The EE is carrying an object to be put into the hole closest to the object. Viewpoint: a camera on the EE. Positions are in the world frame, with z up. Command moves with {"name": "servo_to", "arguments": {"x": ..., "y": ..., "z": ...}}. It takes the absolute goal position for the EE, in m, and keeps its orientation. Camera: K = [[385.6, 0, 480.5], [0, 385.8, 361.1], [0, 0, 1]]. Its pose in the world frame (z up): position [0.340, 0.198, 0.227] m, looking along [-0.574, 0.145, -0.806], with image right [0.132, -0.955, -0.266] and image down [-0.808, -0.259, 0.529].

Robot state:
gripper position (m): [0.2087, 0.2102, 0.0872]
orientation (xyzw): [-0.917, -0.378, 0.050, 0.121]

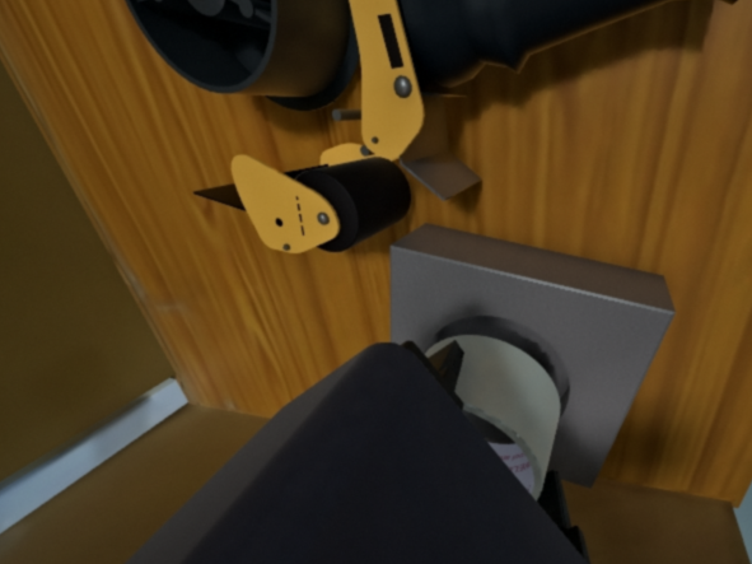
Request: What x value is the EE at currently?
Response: 0.2087 m
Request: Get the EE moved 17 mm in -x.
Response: {"name": "servo_to", "arguments": {"x": 0.1917, "y": 0.2102, "z": 0.0872}}
